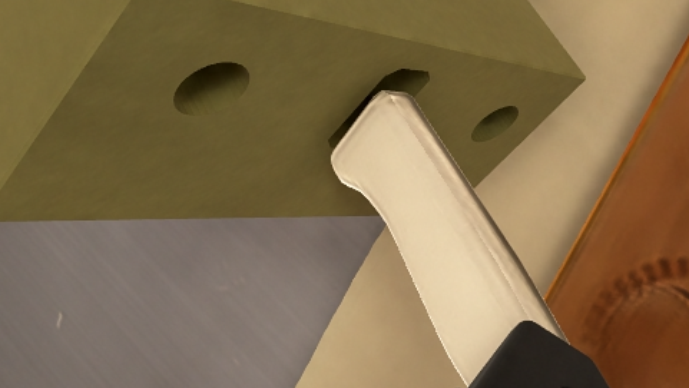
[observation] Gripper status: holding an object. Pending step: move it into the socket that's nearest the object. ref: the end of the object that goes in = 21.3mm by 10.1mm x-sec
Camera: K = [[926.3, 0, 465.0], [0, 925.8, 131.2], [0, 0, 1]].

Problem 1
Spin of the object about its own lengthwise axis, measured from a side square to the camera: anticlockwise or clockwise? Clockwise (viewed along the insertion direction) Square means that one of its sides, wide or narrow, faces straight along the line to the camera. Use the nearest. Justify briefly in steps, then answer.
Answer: Across its leading end, its midline runs from (340, 155) to (394, 87)
Square to the camera, that would run from (323, 147) to (409, 97)
So it's rolled about 35° anticlockwise
Answer: Anticlockwise
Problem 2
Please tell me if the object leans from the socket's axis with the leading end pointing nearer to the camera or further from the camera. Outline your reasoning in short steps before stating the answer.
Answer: Leading end at (366, 122)
50 mm back along its center line: (488, 329)
If it were straight, that would be at (496, 336)
The difference has a component of 7.6 px nearer to the camera
At about 1.4 px/mm, that's 7.6 / 1.4 = 5.4 mm
Its tail end leans asin(5.4 / 50) = 6° that way, so its leading end points further from the camera
Answer: Further
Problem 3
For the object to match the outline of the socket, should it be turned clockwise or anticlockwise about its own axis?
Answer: Clockwise
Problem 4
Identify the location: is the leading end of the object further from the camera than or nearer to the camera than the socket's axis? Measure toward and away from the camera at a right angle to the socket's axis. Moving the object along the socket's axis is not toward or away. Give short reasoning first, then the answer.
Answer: Leading end at (366, 122), socket at (379, 110)
Gap along the axis ≈ 2.0 mm
Pushed straight in, it lands at (362, 114)
Its miss has a component of 4.7 px nearer to the camera
Scale that way ≈ 2.43 px/mm
Offset = 4.7 / 2.43 = 1.9 mm
Answer: Nearer
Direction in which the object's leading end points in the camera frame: [-0.47, -0.71, 0.52]
